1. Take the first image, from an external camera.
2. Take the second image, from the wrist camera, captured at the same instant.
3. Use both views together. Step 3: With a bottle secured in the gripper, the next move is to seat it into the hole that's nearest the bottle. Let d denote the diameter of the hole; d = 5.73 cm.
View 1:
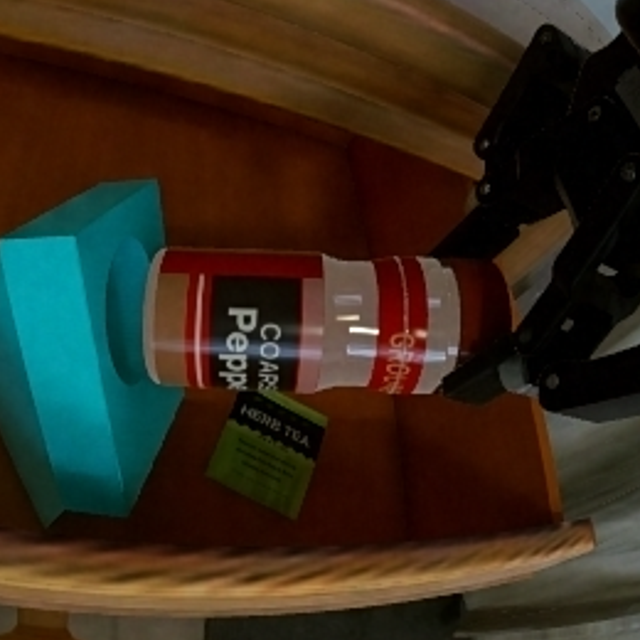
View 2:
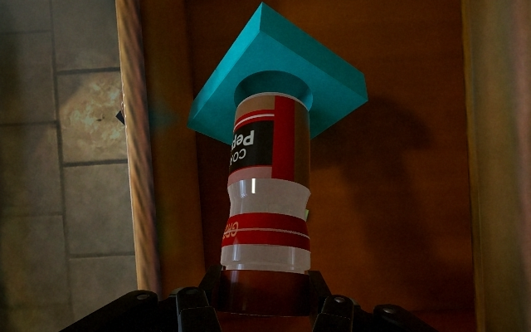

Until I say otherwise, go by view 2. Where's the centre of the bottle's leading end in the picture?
[272, 113]
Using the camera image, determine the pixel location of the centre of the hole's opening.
[273, 101]
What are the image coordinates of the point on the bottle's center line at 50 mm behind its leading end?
[269, 176]
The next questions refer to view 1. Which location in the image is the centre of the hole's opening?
[133, 311]
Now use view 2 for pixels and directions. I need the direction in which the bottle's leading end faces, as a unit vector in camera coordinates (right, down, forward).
[0.05, -0.91, 0.41]
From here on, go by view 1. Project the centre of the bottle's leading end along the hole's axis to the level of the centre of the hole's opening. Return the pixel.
[136, 315]
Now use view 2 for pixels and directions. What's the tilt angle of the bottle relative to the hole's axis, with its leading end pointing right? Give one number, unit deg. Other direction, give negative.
-1
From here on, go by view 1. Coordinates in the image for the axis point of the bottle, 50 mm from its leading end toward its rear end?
[286, 321]
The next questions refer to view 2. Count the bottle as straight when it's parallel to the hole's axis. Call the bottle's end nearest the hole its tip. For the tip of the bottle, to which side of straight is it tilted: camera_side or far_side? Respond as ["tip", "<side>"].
["tip", "camera_side"]
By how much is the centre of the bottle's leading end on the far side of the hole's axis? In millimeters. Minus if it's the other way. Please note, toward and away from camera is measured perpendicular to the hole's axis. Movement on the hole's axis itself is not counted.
3.2
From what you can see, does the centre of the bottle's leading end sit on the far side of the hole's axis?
yes
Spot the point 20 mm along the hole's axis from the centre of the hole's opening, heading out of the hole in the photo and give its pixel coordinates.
[271, 122]
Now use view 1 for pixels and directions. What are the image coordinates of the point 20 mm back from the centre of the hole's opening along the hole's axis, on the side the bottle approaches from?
[183, 310]
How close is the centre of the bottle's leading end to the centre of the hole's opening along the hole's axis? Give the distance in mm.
8.2 mm
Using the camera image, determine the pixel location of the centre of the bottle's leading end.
[156, 315]
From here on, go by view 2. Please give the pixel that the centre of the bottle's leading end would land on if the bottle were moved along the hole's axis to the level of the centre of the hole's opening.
[272, 104]
